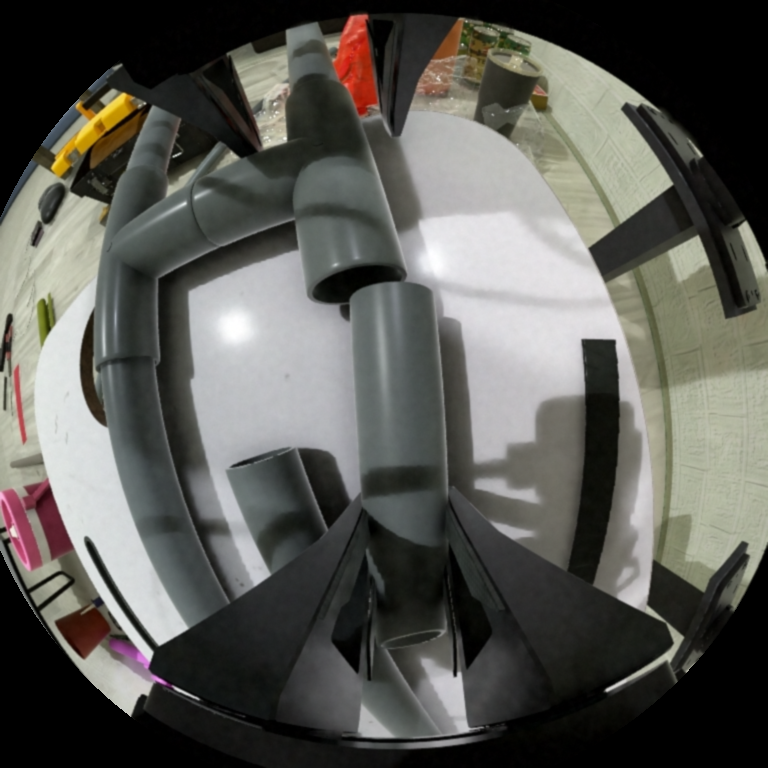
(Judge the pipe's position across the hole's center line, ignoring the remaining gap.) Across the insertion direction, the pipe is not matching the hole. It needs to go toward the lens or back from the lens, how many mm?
Toward the lens, 2.4 mm.
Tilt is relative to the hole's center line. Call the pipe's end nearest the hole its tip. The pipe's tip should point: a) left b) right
a
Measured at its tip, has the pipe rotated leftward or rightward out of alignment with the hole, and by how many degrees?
Rightward, 9°
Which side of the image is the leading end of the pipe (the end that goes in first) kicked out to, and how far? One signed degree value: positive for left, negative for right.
-9°
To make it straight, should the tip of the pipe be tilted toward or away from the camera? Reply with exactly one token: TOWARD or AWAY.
TOWARD
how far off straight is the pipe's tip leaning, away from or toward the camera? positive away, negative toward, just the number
+3°
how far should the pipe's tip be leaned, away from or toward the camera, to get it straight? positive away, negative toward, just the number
-3°
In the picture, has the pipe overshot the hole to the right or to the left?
It has overshot to the right.
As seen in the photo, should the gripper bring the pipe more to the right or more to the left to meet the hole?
It should bring it more to the left.
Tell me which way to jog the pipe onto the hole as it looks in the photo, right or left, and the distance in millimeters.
Left, 9.6 millimeters
